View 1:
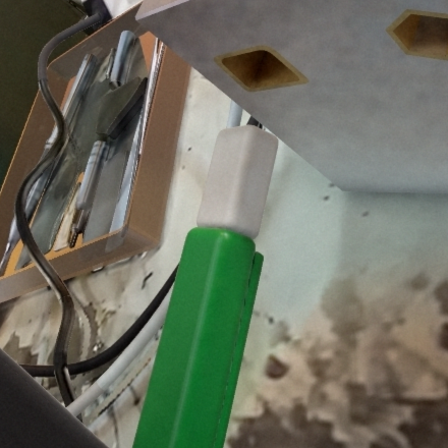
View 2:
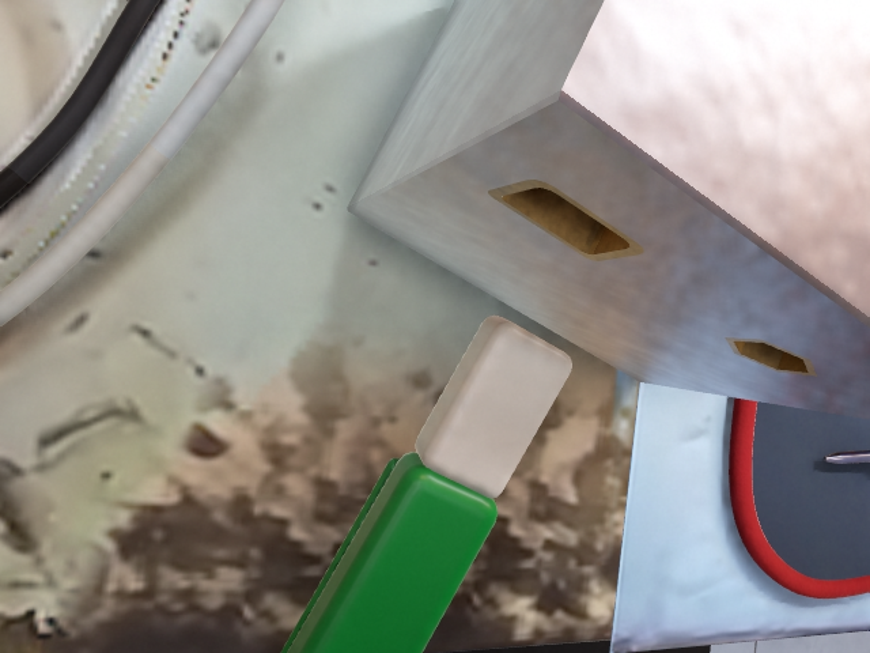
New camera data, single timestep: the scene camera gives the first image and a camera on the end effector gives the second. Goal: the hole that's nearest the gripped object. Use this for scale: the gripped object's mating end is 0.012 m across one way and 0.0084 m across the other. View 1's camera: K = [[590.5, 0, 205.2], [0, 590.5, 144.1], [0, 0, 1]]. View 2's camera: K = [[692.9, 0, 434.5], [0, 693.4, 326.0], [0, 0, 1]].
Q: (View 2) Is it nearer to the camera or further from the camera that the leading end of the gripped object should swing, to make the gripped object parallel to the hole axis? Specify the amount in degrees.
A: Further, 10°

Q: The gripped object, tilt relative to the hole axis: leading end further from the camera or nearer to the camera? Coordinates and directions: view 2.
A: Nearer

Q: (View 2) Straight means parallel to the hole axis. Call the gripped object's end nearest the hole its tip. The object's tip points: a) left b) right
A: b

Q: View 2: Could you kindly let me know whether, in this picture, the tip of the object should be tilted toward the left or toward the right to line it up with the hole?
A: The tip should be tilted toward the left.

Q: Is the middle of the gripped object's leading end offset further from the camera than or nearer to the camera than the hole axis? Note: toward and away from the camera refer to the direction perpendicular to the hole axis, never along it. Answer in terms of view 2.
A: Further

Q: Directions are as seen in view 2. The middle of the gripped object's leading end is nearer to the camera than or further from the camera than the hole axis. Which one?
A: Further

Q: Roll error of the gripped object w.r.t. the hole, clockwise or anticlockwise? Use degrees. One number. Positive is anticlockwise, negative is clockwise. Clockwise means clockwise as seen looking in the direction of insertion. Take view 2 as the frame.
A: 5

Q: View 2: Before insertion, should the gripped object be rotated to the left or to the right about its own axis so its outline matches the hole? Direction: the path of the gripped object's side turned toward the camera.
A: Right

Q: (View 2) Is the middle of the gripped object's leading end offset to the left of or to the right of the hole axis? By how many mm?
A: Right, 1.7 mm

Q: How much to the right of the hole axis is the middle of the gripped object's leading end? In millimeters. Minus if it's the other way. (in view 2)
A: 1.7
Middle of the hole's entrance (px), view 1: (258, 69)
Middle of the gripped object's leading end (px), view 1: (249, 131)
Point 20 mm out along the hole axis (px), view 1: (216, 170)
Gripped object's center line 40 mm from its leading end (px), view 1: (190, 383)
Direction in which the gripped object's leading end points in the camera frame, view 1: [0.24, -0.94, 0.24]
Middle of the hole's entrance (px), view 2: (566, 222)
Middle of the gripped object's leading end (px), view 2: (532, 334)
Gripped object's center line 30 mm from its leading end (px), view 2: (394, 576)
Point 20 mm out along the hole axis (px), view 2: (486, 393)
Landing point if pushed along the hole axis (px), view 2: (578, 235)
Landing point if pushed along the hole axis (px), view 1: (273, 72)

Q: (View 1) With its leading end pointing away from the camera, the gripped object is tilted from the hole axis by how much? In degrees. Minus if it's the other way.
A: -6

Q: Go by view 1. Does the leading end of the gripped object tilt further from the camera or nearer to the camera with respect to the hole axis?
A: Nearer
